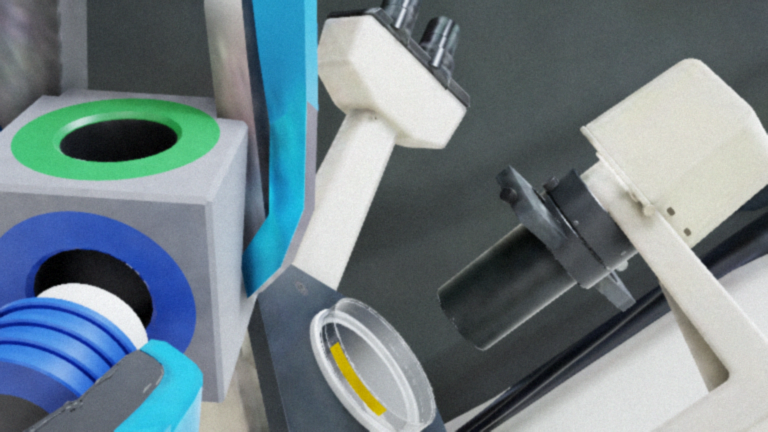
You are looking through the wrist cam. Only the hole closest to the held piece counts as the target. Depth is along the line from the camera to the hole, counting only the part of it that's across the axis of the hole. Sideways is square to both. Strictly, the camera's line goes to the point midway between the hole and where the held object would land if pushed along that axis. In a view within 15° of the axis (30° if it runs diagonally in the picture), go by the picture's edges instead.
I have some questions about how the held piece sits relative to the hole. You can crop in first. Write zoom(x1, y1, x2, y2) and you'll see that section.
zoom(0, 92, 340, 432)
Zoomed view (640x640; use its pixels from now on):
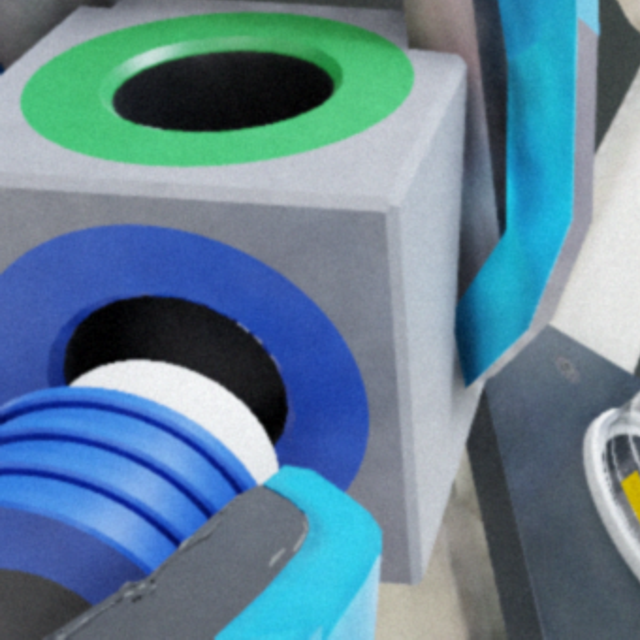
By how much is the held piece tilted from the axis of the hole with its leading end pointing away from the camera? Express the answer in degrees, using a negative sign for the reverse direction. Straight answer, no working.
2
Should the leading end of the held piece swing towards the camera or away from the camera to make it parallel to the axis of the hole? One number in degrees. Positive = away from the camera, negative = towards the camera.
-2
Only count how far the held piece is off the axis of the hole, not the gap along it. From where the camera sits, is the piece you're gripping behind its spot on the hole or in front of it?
In front
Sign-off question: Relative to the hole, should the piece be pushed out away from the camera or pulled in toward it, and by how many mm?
Out away from the camera, 3.7 mm
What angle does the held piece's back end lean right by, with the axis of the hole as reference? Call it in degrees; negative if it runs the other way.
-4
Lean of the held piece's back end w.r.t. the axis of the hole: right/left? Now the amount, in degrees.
4° left
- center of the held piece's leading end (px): (166, 457)
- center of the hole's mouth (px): (171, 396)
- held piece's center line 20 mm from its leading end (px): (100, 548)
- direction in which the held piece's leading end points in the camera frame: [0.08, -0.44, 0.90]
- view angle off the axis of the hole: 42°
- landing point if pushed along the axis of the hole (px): (204, 392)
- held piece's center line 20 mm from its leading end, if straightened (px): (108, 556)
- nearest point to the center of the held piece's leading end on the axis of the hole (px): (131, 462)
